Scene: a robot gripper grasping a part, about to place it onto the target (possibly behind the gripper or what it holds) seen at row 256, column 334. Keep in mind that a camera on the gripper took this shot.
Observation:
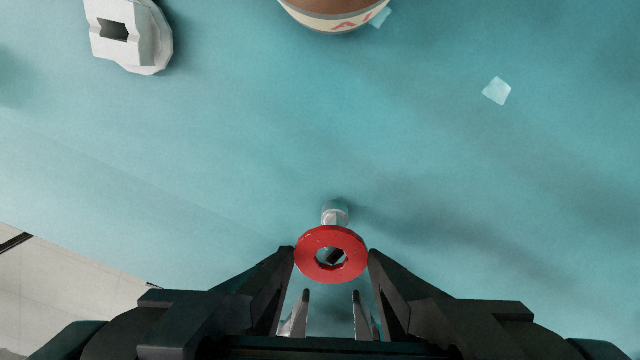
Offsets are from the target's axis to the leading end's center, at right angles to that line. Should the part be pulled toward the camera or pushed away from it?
pushed
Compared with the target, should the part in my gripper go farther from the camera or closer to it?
It should go farther from the camera.
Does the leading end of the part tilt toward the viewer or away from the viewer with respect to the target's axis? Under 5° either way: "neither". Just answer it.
neither
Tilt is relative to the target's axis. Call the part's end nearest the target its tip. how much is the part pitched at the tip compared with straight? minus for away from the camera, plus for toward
+3.6°
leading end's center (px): (330, 252)
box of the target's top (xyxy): [323, 246, 346, 265]
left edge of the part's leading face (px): (294, 251)
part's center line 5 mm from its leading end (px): (330, 259)
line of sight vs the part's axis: 45.3°
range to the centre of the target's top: 16.1 cm
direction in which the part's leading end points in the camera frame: [0.06, -0.48, 0.88]
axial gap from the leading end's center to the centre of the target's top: 5 mm
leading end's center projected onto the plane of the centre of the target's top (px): (330, 247)
